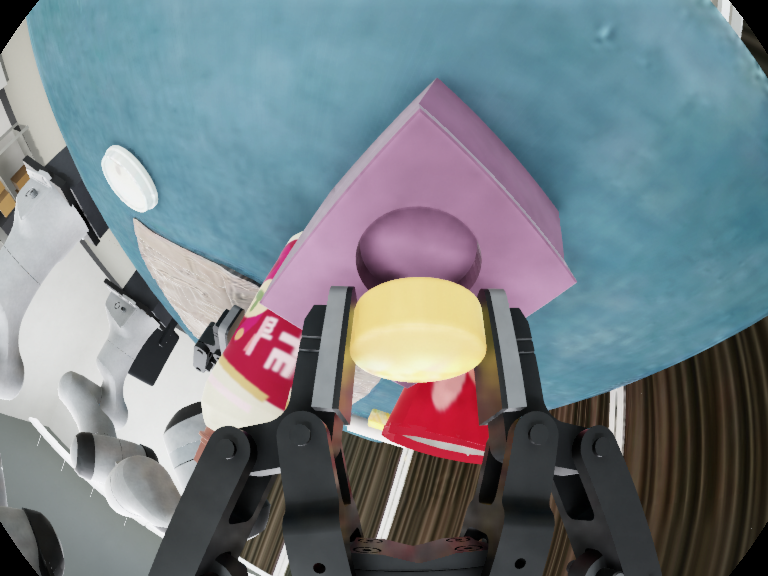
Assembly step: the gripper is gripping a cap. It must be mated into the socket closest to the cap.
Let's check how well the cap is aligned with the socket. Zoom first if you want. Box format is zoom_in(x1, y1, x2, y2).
zoom_in(310, 180, 550, 420)
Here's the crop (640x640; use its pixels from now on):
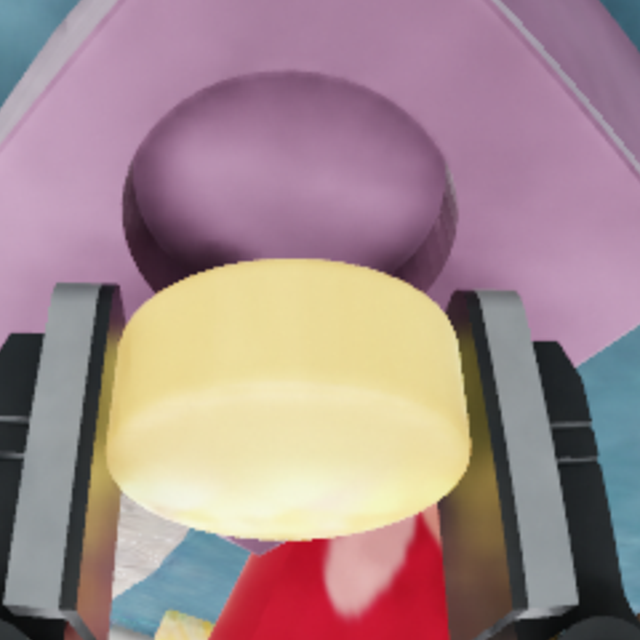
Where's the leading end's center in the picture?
(290, 351)
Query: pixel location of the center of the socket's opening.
(290, 225)
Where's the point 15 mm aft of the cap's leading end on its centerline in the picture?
(292, 471)
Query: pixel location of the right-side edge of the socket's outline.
(458, 224)
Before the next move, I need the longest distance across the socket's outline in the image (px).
337 px
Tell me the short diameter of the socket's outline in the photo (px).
277 px
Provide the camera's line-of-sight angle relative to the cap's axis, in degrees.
57.9 degrees
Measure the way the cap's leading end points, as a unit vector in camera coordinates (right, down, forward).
[0.04, -0.80, 0.59]
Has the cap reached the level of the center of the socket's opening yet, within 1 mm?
No
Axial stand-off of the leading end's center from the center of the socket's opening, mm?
19 mm
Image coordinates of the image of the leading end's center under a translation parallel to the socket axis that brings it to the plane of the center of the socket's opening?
(289, 250)
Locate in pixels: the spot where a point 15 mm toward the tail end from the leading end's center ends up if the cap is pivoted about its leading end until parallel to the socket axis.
(290, 452)
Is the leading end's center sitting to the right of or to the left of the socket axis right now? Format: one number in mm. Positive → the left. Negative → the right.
0
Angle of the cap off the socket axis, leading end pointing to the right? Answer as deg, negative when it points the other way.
-1.1
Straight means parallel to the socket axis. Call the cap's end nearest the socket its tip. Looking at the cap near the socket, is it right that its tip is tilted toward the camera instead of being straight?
Yes
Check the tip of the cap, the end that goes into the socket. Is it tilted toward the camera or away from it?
Toward the camera
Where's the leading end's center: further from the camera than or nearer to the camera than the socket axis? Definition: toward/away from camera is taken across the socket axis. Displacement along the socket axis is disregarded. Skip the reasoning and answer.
Further
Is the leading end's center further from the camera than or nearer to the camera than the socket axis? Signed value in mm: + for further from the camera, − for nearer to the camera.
4
